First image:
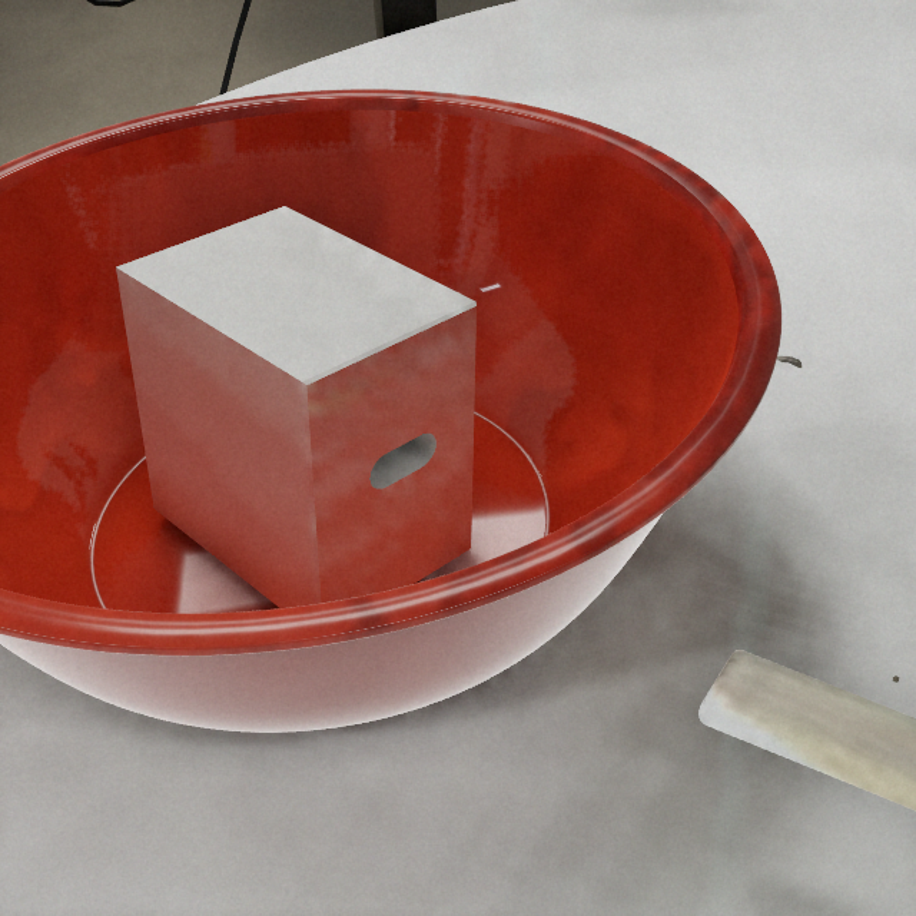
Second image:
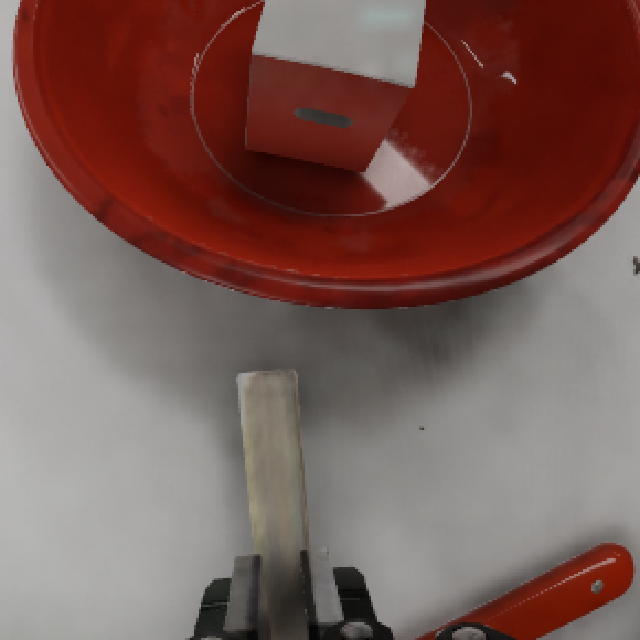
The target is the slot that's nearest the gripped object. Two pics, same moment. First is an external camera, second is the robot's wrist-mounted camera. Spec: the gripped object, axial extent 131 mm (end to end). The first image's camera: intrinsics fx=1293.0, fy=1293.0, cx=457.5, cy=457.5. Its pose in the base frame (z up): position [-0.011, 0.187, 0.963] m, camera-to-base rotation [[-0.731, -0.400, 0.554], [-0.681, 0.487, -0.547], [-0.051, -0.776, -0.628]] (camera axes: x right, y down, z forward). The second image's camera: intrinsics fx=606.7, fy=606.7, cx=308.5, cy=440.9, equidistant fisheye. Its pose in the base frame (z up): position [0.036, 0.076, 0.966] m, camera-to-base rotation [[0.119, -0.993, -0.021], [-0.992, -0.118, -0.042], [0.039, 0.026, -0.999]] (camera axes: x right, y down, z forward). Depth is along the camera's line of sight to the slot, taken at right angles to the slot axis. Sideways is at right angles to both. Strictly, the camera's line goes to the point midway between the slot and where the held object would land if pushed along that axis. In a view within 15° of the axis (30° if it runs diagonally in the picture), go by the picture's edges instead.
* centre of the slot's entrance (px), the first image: (403, 461)
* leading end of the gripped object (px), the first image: (715, 683)
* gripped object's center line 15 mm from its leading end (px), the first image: (822, 725)
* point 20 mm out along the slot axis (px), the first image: (489, 515)
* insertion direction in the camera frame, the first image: [-0.70, -0.42, 0.58]
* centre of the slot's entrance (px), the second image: (323, 117)
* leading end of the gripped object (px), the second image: (266, 371)
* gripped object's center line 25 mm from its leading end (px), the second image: (276, 478)
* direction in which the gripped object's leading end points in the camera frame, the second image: [-0.09, -1.00, -0.04]
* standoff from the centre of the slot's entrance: 66 mm
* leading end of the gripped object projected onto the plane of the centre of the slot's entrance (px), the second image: (312, 119)
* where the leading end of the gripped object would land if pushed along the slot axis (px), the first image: (392, 476)
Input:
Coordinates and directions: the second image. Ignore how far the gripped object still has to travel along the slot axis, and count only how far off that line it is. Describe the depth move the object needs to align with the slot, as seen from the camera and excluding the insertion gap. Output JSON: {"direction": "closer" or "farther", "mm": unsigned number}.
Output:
{"direction": "closer", "mm": 2}
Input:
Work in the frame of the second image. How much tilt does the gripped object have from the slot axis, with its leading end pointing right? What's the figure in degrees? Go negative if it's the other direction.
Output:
-14
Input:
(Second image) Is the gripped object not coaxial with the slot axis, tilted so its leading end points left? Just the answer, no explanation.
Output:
yes
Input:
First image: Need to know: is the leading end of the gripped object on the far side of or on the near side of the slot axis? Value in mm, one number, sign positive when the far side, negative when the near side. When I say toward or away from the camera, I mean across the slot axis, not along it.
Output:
0
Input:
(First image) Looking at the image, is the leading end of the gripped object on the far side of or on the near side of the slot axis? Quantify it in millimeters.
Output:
0 mm
